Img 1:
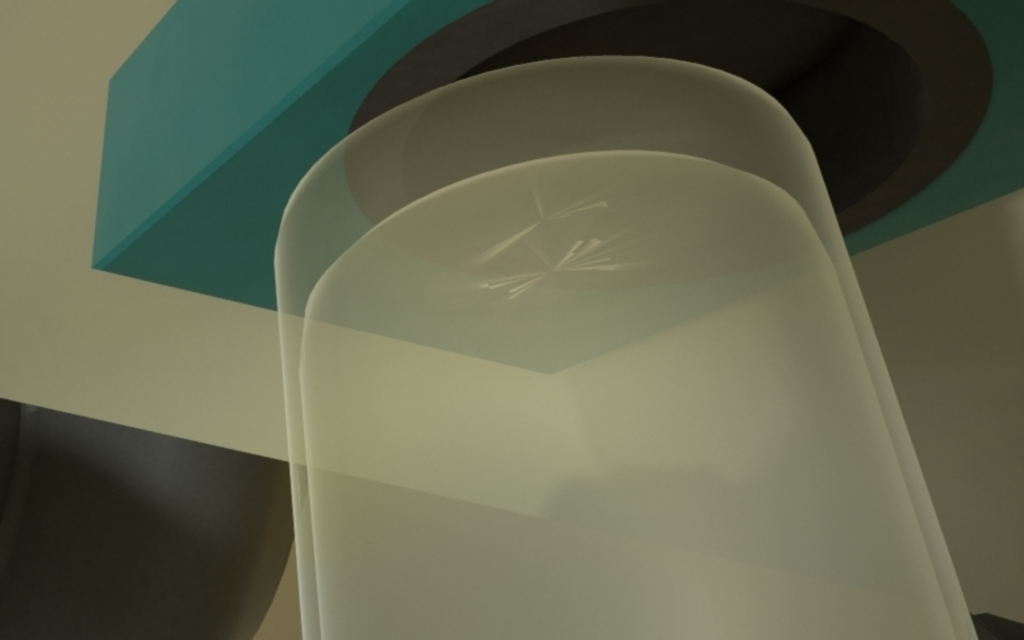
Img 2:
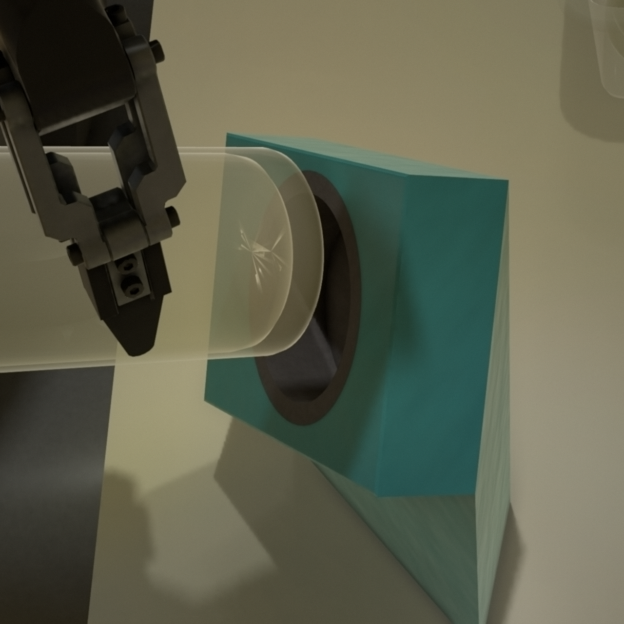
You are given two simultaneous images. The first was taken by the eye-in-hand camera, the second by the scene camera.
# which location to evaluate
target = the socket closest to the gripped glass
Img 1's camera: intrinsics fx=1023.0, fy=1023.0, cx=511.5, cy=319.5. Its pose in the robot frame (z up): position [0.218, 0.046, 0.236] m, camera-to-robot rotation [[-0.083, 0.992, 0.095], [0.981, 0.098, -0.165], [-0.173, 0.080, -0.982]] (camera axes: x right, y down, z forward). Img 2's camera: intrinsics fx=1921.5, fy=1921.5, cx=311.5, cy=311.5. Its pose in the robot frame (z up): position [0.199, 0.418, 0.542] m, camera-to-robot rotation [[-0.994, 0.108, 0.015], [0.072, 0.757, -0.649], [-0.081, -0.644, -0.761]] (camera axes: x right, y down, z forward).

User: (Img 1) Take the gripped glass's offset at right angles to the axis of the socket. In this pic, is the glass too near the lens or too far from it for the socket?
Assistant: Too near
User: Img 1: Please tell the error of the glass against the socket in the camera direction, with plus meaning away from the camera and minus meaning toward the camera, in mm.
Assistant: -4.3 mm
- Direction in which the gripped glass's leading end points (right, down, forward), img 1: [-0.16, -0.90, 0.41]
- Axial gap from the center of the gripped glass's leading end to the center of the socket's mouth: 6.5 mm
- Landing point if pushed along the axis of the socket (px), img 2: (293, 251)
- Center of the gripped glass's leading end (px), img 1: (541, 211)
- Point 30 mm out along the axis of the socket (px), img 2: (209, 296)
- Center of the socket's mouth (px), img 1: (658, 166)
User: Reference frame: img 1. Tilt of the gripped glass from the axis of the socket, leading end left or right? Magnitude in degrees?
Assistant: Left, 6°
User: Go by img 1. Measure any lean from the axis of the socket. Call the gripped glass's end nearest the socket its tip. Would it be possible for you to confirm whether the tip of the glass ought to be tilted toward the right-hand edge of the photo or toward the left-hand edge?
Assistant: It ought to be tilted toward the right-hand edge.
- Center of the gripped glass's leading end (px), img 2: (274, 251)
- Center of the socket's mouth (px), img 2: (301, 298)
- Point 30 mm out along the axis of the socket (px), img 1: (688, 399)
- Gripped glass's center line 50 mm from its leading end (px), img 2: (124, 255)
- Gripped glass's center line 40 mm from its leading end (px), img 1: (608, 545)
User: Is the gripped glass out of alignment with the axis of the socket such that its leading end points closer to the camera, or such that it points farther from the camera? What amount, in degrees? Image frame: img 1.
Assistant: Farther, 2°
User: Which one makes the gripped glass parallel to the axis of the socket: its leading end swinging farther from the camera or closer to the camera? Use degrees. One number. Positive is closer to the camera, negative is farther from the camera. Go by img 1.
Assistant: 2
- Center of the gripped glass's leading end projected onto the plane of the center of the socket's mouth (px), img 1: (537, 163)
